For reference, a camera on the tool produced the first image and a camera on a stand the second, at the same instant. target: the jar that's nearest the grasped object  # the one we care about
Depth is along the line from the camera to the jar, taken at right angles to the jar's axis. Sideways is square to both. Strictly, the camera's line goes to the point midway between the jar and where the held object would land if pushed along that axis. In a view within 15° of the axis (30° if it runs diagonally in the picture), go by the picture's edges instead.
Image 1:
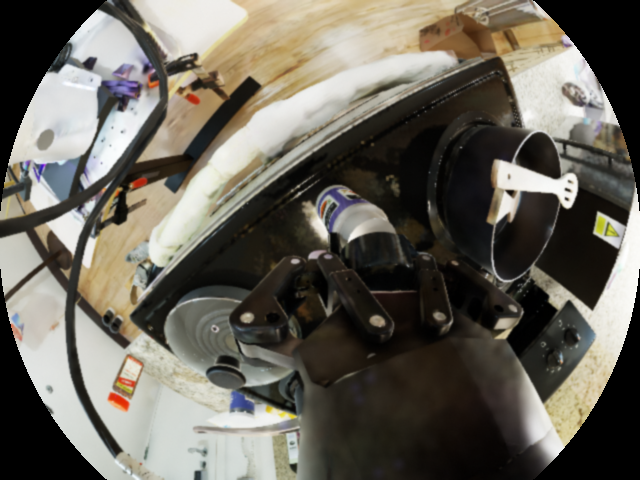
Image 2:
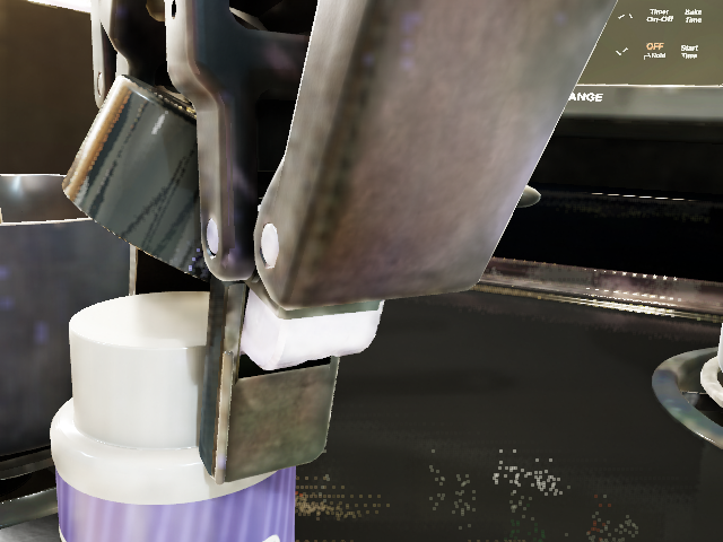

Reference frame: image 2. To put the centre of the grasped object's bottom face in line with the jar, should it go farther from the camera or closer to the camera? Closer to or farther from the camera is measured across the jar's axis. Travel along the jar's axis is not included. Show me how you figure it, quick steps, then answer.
Image 2: leading end at x=183, y=240, jar at x=177, y=315
Image 1: leading end at x=374, y=255, jar at x=372, y=244
Let g be the gap along the axis, d the offset away from image 2's camera, and s the offset to the right in image 2
s ≈ 1.4 mm
In image 2 it looks 13.6 mm out along the axis: 0.96 g + 0.28 d = 13.6
In image 1 it looks 5.9 mm out along the axis: 0.57 g + 0.71 d + 0.41 s = 5.9
Solving: g = 15.6 mm, d = -5.1 mm
=> farther
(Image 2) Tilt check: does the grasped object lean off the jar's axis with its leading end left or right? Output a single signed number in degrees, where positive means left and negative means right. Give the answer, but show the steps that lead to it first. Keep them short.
Leading end at x=183, y=240
10 mm back along its center line: x=209, y=192
If it were straight, that would be at x=182, y=185
The difference has a component of 26.6 px right
At about 5.72 px/mm, that's 26.6 / 5.72 = 4.7 mm
Its tail end leans asin(4.7 / 10) = 28° that way, so its leading end points left
=> 28
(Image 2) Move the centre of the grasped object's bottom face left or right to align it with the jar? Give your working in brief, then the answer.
Leading end at x=183, y=240, jar at x=177, y=315
Gap along the axis ≈ 15.5 mm
Pushed straight on, it lands at x=185, y=322
Its miss has a component of 7.6 px right
Scale that way ≈ 5.44 px/mm
Offset = 7.6 / 5.44 = 1.4 mm
=> left
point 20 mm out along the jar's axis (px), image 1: x=384, y=257
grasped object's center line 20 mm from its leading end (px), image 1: x=379, y=282
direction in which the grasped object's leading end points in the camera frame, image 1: [0.01, -0.76, 0.65]
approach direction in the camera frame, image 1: [-0.18, -0.40, 0.90]
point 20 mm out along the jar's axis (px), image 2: x=175, y=212
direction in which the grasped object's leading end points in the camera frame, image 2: [-0.49, 0.86, 0.11]
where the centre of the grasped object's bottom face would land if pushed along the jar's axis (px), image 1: x=366, y=245
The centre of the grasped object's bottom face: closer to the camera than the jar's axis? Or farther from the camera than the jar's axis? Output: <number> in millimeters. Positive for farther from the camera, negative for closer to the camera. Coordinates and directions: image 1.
-3.5
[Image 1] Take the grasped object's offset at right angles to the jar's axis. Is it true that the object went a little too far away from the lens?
No
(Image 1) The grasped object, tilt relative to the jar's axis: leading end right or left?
right
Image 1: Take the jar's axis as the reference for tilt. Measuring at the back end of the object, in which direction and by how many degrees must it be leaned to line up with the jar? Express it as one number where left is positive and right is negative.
-25°
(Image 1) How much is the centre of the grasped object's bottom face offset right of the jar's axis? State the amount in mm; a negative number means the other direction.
-3.7
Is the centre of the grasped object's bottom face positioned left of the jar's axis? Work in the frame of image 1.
yes
